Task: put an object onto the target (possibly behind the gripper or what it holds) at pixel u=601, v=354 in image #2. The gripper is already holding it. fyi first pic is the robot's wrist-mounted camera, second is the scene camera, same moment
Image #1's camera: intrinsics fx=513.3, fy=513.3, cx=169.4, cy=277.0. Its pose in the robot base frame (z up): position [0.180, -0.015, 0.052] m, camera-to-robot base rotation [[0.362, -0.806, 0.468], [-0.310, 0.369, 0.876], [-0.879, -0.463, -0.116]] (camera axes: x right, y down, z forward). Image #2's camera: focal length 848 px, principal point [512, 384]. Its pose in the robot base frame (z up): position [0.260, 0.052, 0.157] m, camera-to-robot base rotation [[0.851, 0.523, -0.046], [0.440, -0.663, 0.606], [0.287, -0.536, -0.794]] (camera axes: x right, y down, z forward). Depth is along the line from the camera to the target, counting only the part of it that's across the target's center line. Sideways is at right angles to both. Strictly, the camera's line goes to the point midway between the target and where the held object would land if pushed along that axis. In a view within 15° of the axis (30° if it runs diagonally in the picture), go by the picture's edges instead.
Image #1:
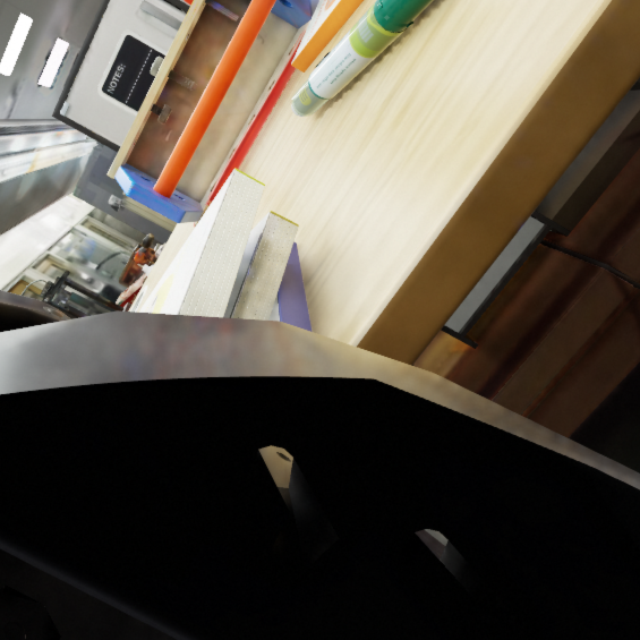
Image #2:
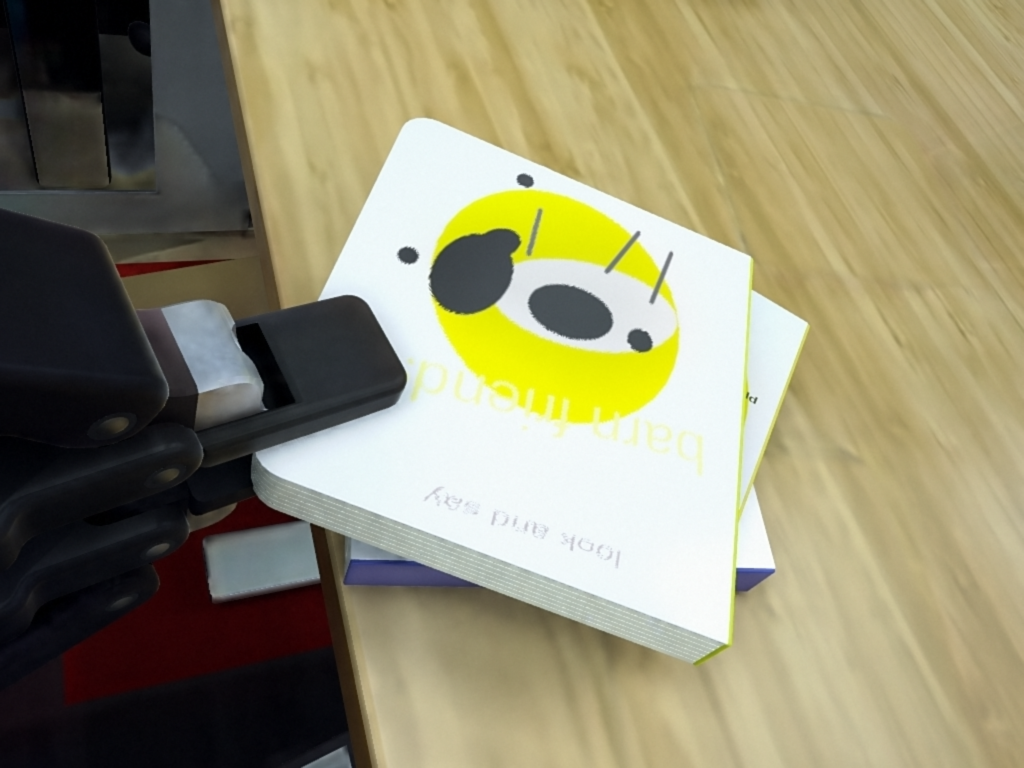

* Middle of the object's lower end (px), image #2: [527, 378]
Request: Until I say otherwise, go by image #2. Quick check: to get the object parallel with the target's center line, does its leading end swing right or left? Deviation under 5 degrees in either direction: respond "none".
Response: none
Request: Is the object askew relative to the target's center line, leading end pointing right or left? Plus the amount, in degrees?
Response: Left, 1 degree
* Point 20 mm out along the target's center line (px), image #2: [635, 303]
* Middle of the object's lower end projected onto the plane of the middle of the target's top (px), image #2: [516, 398]
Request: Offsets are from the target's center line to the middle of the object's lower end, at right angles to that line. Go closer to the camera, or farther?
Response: Farther.
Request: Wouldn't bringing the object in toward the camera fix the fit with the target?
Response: No
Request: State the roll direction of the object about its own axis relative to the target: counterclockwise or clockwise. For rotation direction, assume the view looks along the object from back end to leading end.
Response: Counterclockwise
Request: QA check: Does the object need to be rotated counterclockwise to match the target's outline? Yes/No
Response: No
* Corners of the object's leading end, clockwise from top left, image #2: [399, 157], [725, 290], [694, 668], [232, 509]
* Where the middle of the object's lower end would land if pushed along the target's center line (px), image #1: [199, 350]
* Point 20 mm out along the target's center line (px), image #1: [147, 320]
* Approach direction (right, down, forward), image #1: [0.88, 0.46, 0.12]
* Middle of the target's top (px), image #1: [187, 341]
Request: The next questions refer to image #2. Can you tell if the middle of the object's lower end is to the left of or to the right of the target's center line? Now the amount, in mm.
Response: Left, 11.5 mm
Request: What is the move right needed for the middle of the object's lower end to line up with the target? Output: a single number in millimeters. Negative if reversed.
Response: 11.5
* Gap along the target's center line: 8.3 mm
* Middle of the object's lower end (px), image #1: [180, 340]
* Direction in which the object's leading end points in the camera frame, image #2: [-0.31, 0.53, 0.79]
